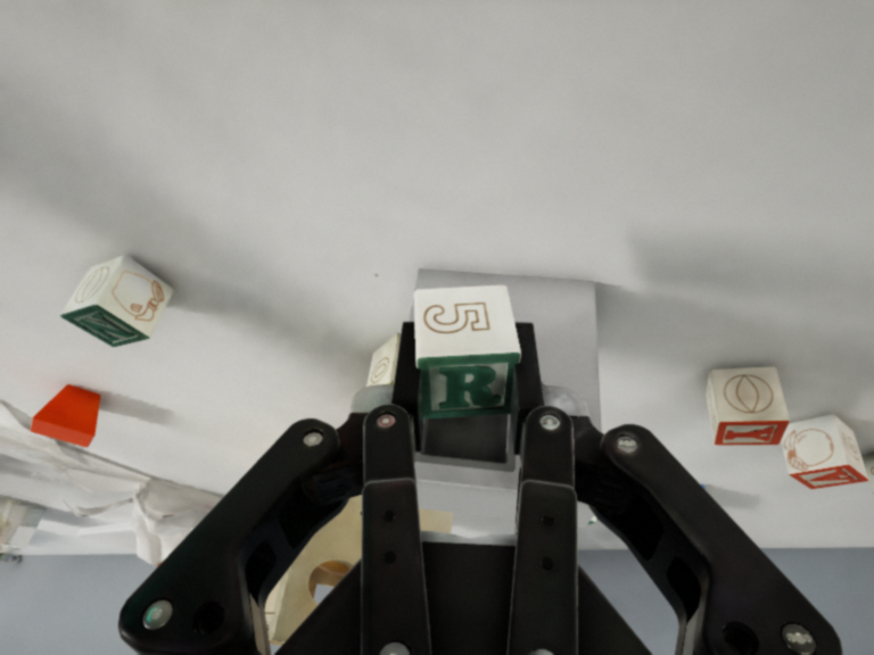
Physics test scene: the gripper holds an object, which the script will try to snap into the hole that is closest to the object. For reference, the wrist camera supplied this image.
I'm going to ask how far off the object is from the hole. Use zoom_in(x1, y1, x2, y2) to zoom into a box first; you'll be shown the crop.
zoom_in(350, 280, 560, 490)
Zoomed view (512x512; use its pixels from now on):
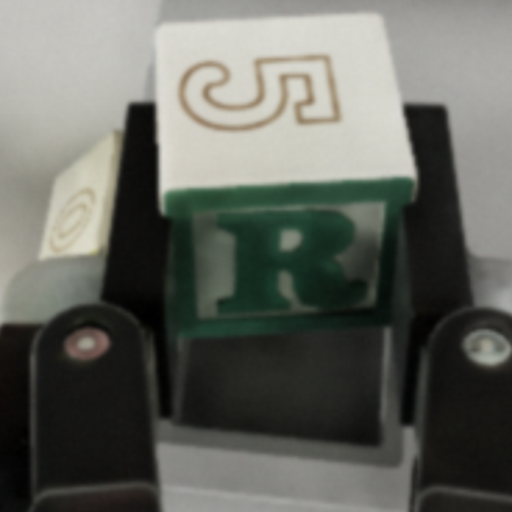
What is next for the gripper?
Swing the object's rear end 12° toward the viewer, pivoting on its leading end. Turn it 10° clockwise, as seen from its rear end. Move the object 1.5 mm to the right and 4.9 mm toward the viewer. Then push it straight in.
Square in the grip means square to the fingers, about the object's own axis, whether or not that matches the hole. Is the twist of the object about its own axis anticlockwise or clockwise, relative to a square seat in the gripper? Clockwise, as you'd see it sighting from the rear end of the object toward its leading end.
anticlockwise
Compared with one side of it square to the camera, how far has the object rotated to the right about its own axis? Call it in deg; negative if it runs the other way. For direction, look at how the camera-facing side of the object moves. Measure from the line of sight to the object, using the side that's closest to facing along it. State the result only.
5
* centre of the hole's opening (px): [284, 337]
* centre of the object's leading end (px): [275, 248]
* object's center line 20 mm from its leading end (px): [276, 150]
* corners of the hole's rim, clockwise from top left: [195, 238], [393, 256], [383, 447], [168, 425]
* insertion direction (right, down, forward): [0.04, 0.55, 0.83]
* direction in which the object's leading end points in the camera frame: [0.03, 0.71, 0.70]
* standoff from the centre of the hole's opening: 19.6 mm
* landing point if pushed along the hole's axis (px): [275, 307]
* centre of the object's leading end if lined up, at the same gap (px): [286, 279]
